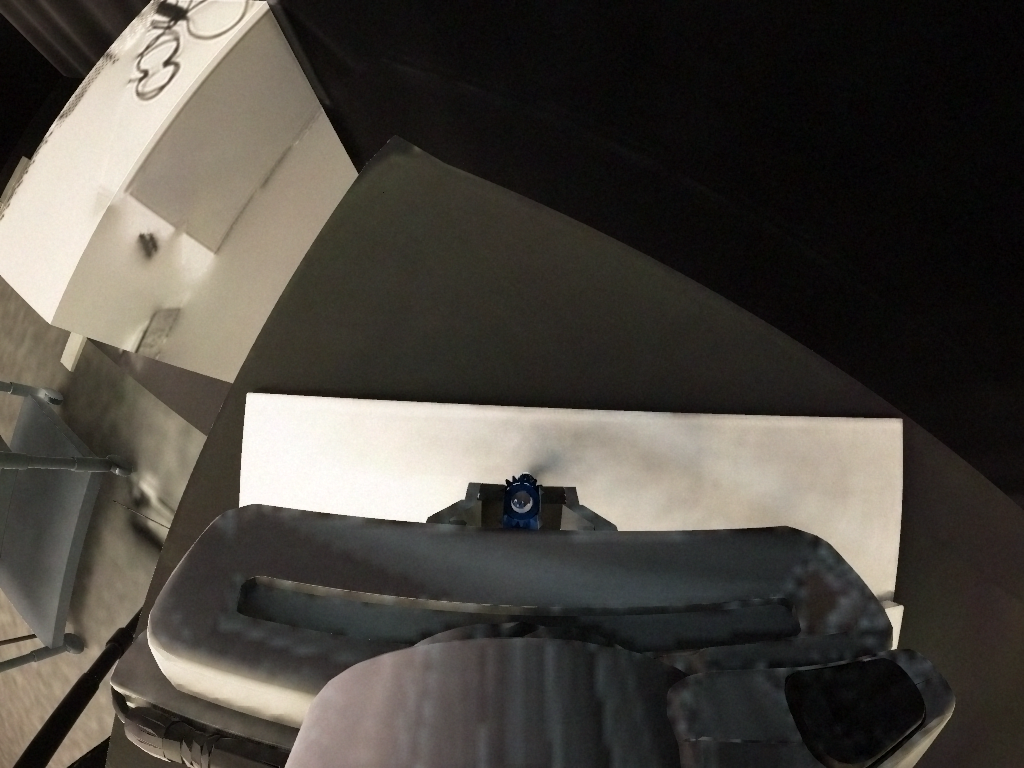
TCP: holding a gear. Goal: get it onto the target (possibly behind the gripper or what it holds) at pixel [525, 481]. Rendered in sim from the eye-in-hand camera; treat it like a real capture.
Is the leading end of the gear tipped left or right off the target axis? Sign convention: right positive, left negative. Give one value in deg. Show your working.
Leading end at (521, 499)
20 mm back along its center line: (521, 502)
If it were straight, that would be at (521, 503)
The difference has a component of 0.5 px right
At about 2.54 px/mm, that's 0.5 / 2.54 = 0.2 mm
Its tail end leans asin(0.2 / 20) = 1° that way, so its leading end points left
Answer: -1
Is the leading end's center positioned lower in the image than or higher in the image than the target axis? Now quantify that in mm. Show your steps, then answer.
Leading end at (521, 499), target at (525, 481)
Gap along the axis ≈ 2.3 mm
Pushed straight on, it lands at (521, 498)
Its miss has a component of 17.0 px down in the image
Scale that way ≈ 2.26 px/mm
Offset = 17.0 / 2.26 = 7.5 mm
Answer: 7.5 mm lower
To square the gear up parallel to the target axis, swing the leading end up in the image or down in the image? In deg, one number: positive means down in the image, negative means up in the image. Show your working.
Leading end at (521, 499)
20 mm back along its center line: (521, 502)
If it were straight, that would be at (521, 503)
The difference has a component of 1.2 px up in the image
At about 2.51 px/mm, that's 1.2 / 2.51 = 0.5 mm
Its tail end leans asin(0.5 / 20) = 1° that way, so its leading end points down in the image
Answer: -1
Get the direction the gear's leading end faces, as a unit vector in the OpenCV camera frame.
[0.00, 0.17, 0.98]
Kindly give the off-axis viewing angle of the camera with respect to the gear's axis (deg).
3
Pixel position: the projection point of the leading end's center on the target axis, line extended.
(525, 482)
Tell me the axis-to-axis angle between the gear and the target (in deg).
1
